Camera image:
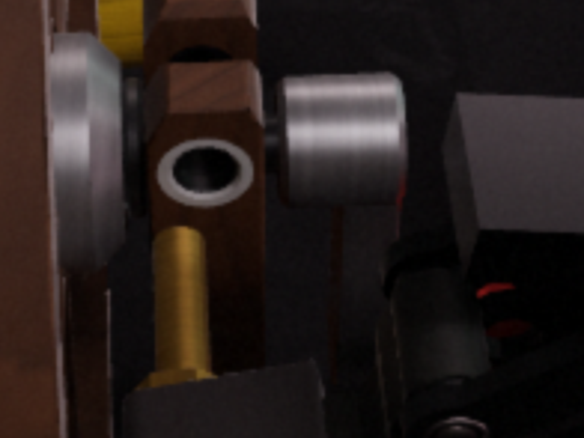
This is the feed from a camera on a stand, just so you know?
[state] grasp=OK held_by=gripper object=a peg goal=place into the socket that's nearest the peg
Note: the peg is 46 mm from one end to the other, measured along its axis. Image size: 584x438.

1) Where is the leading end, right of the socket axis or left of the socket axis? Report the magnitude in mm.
2.7 mm left
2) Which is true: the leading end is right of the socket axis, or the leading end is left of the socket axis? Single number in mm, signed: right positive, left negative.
-2.7
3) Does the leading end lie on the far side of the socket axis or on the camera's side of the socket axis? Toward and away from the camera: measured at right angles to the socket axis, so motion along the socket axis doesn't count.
far side
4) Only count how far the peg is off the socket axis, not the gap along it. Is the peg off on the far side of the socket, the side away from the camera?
Yes
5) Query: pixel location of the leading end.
(178, 237)
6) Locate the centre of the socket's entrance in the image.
(205, 172)
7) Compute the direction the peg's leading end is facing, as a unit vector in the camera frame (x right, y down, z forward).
[0.08, -0.74, 0.67]
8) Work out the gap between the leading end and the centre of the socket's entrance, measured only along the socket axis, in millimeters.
1.6
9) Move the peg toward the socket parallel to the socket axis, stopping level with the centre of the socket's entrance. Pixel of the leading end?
(178, 225)
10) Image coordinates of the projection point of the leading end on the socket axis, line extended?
(205, 184)
